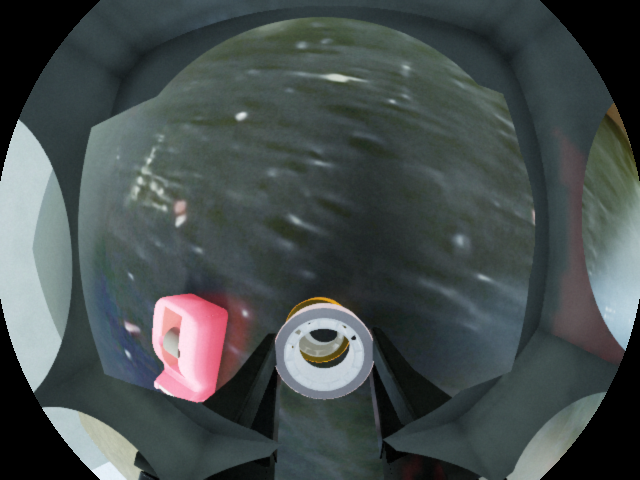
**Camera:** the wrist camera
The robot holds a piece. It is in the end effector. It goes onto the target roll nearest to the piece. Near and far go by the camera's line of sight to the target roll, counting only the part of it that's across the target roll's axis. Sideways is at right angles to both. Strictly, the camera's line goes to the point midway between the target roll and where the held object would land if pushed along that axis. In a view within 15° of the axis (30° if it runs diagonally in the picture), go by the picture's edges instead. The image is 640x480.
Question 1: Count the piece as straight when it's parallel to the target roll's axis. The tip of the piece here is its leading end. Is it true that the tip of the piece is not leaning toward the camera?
Yes
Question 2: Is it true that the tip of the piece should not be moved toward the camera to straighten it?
No
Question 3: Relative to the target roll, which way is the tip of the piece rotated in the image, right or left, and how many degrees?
Left, 7 degrees
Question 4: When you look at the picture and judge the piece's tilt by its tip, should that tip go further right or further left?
The tip should go further right.
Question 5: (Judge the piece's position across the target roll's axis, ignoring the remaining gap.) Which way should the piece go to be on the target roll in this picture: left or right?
left
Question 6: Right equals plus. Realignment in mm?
-7.6 mm
